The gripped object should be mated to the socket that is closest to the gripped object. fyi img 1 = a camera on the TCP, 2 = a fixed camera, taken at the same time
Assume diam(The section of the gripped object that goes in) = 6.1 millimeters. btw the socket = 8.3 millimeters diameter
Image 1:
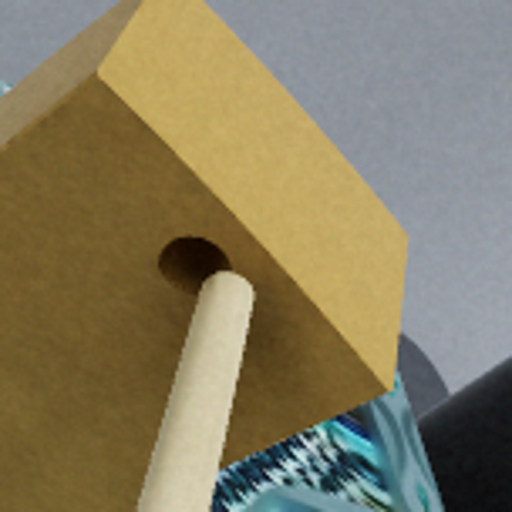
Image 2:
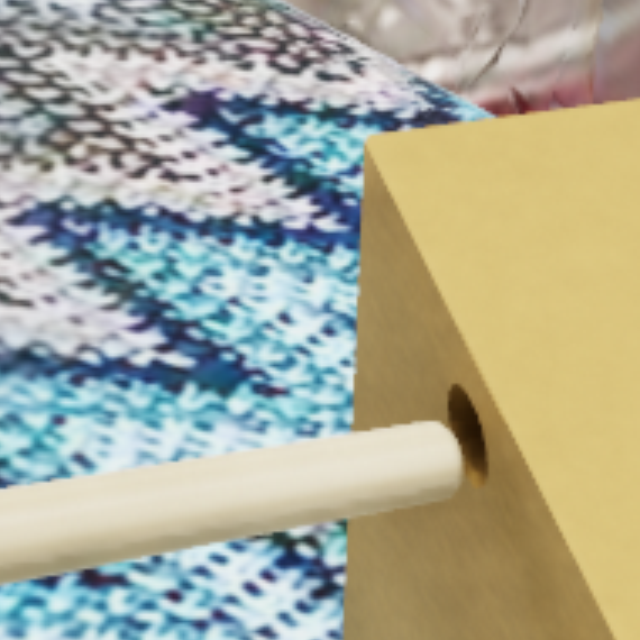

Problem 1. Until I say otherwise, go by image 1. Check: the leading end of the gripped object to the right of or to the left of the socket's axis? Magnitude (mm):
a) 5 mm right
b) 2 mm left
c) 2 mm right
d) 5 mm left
a
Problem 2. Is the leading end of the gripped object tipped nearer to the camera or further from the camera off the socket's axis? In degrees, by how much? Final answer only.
further, 3°
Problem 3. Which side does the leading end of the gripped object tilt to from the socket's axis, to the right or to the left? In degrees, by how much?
left, 1°
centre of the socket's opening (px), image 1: (194, 266)
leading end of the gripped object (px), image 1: (228, 289)
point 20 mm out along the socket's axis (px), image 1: (159, 365)
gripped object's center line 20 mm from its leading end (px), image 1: (204, 387)
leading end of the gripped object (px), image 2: (453, 457)
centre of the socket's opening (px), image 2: (467, 437)
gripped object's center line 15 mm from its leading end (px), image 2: (253, 492)
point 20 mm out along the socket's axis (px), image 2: (207, 493)
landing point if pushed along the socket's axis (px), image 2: (487, 450)
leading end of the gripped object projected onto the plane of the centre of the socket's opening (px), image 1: (232, 277)
